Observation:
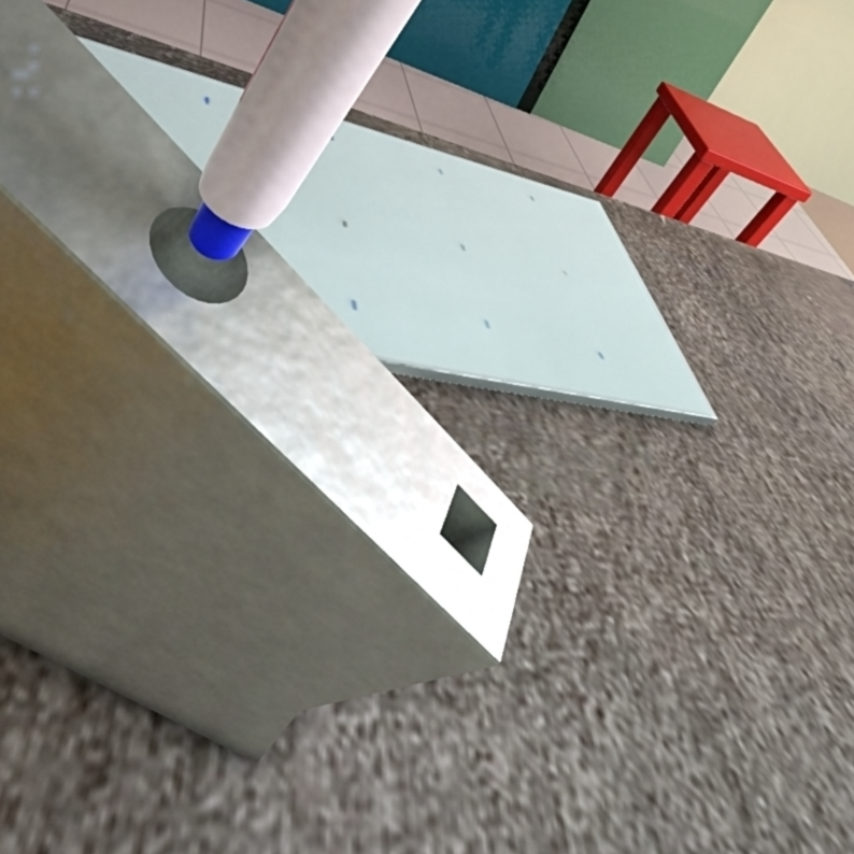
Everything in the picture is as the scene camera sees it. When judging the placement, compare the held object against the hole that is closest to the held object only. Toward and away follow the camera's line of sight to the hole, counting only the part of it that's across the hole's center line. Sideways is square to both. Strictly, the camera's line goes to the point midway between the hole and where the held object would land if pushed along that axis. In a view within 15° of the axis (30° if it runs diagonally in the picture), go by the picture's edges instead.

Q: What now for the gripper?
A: Swing the held object's rear end 14 degrees down in the image, pivoting on its leading end. Shift the held object 1.6 mm towards the camera. Then slide it straight in.

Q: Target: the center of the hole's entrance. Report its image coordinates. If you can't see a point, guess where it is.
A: [201, 254]

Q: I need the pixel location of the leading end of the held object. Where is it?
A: [211, 243]

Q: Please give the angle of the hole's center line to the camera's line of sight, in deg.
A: 45 degrees

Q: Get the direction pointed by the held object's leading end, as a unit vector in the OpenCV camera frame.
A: [-0.57, 0.60, 0.56]

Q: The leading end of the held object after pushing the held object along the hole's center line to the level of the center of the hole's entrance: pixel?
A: [207, 247]

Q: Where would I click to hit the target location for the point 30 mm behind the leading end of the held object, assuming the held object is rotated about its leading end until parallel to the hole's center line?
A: [365, 115]

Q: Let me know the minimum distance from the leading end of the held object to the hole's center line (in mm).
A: 1.6 mm
